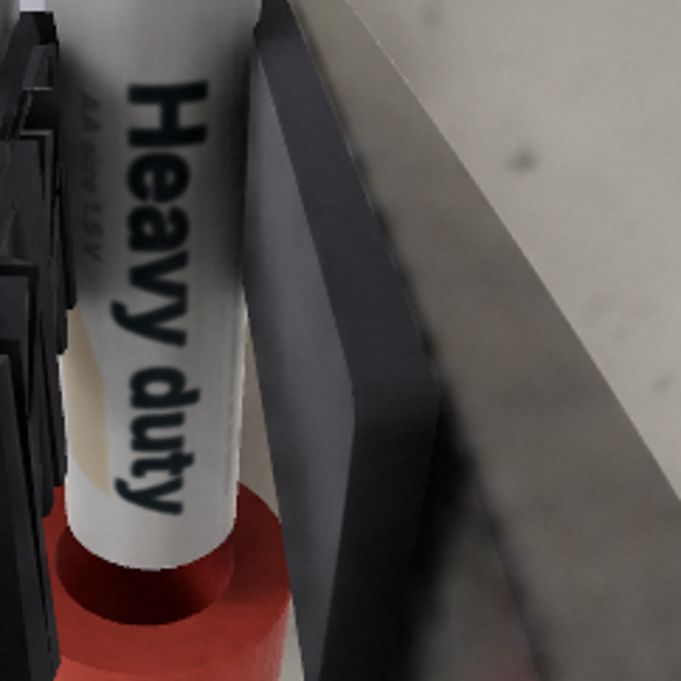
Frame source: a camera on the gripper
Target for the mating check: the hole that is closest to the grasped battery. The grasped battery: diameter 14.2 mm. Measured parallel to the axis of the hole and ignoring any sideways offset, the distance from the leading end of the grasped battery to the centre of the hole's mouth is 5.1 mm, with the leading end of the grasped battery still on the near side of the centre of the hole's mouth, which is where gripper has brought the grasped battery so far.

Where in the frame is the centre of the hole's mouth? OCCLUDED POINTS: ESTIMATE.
(144, 556)
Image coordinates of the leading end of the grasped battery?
(151, 517)
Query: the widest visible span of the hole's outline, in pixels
179 px
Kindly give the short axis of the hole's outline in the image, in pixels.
132 px
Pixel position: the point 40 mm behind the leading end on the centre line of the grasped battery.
(152, 66)
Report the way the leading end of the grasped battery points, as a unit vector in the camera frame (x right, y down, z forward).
[0.00, 0.86, 0.51]
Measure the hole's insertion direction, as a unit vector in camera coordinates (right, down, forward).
[-0.01, 0.82, 0.57]
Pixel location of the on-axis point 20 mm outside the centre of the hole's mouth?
(145, 381)
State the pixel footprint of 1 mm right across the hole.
11.4
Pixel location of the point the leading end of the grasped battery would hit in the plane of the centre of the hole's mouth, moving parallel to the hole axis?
(150, 558)
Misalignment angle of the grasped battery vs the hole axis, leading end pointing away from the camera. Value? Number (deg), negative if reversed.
-4
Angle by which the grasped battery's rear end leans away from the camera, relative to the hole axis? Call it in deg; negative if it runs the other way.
4
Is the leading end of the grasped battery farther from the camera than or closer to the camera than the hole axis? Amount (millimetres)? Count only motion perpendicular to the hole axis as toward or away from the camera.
closer, 0.1 mm
